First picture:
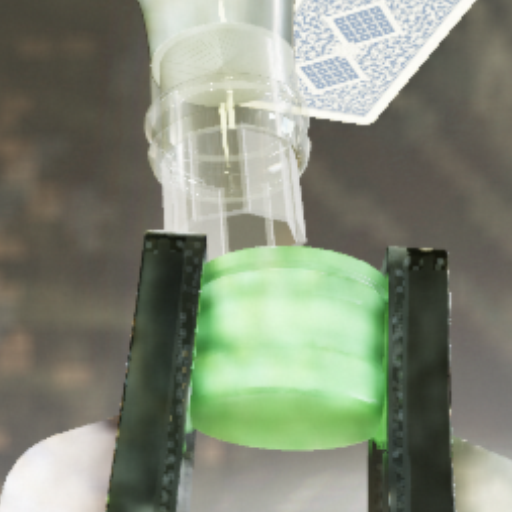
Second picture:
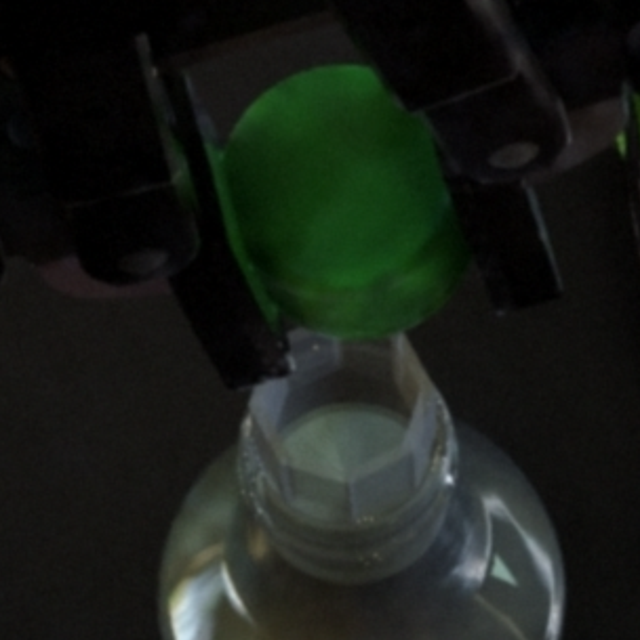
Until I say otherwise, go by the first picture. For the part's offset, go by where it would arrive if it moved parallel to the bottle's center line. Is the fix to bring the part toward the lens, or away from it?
Away from the lens, 12.3 mm.

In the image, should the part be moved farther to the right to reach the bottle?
No

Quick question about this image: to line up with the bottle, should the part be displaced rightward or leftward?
It should be displaced leftward.

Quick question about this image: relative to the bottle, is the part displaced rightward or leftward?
It's displaced rightward.

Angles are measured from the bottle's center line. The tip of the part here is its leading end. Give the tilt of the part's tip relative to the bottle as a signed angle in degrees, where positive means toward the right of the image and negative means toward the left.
+8°
